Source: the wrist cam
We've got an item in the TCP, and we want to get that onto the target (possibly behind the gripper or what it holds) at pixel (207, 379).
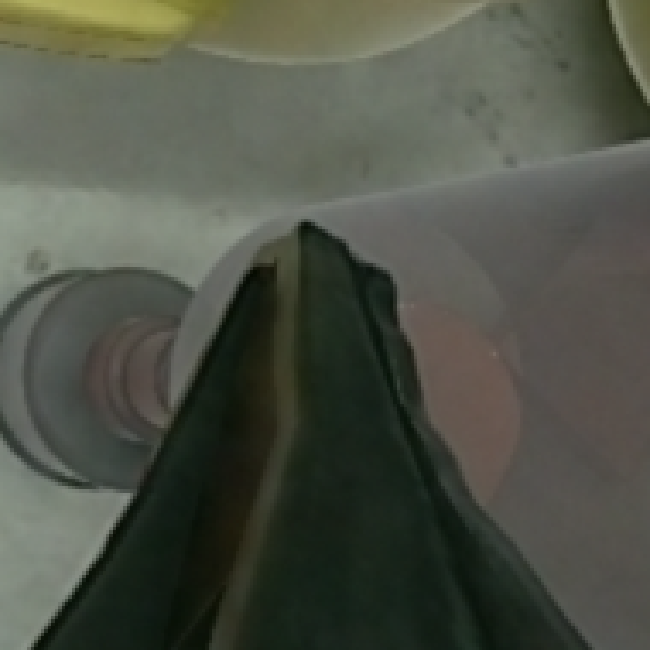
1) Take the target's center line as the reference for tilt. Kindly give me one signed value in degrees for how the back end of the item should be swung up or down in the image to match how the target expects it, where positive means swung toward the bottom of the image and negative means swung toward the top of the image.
-4°

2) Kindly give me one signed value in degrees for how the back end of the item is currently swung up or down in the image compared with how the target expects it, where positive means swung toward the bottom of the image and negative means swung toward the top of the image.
+4°

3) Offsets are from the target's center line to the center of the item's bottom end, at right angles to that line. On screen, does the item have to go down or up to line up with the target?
Up

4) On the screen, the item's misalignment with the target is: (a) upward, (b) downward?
(b) downward

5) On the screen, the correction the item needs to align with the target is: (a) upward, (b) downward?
(a) upward

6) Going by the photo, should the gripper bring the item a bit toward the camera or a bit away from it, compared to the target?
A bit toward the camera, 10.1 mm.

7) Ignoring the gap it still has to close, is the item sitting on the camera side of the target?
No
